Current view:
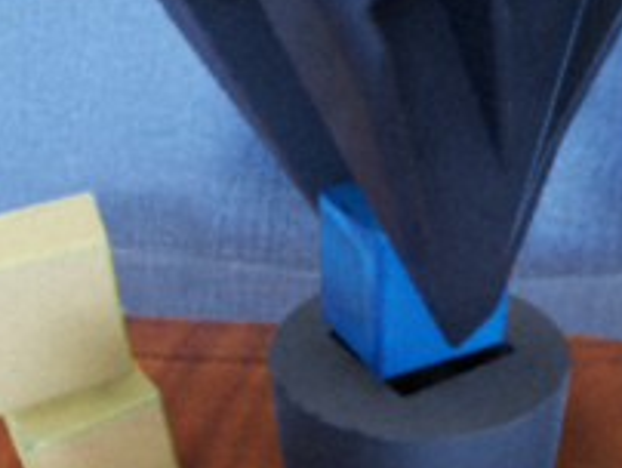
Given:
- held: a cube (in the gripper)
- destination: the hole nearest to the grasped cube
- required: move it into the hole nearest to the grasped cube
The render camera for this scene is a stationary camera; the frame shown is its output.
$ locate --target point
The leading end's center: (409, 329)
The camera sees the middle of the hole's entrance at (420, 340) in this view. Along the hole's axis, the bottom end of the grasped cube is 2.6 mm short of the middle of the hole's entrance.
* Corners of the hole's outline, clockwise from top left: (325, 331), (434, 295), (518, 350), (402, 398)
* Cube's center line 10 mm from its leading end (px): (410, 287)
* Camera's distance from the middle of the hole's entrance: 14.7 cm
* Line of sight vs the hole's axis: 58°
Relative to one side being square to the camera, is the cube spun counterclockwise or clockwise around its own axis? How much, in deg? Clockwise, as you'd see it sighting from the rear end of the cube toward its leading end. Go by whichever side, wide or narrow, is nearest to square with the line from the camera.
30° counterclockwise
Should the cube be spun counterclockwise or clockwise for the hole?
Counterclockwise
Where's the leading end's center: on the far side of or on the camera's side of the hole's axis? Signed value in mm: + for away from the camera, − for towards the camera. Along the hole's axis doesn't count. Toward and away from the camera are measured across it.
0
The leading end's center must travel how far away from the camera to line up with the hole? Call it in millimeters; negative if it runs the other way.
0
